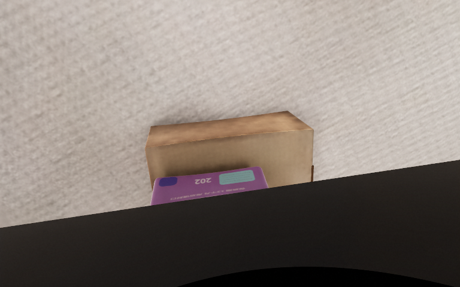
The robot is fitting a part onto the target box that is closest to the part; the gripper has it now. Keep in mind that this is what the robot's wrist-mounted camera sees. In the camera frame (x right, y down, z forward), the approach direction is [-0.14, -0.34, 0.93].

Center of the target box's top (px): [236, 196]
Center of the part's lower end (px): [214, 207]
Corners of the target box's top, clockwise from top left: [143, 146], [316, 127], [312, 237], [163, 259]
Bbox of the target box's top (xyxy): [143, 127, 316, 259]
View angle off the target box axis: 31.3°
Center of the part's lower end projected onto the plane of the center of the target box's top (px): [213, 200]
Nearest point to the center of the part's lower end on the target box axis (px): [238, 202]

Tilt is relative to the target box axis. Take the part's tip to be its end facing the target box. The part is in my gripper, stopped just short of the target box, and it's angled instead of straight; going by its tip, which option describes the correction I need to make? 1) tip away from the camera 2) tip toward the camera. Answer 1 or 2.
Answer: 1

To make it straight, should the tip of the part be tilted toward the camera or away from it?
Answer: The tip should be tilted 3.6° away from the camera.

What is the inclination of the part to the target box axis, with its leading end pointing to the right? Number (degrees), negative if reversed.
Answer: 4.5

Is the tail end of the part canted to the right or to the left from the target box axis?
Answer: Left

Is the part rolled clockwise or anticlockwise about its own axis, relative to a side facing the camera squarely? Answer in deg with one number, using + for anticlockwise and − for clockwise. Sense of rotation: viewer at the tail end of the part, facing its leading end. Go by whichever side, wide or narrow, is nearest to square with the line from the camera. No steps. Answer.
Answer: 6.0

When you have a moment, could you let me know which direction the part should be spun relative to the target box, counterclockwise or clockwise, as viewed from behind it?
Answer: Clockwise

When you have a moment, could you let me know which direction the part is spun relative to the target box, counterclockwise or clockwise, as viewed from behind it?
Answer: Counterclockwise

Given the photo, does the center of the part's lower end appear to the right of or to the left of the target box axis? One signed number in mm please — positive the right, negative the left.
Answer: -16.7

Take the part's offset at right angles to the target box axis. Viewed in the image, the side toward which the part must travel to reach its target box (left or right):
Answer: Right
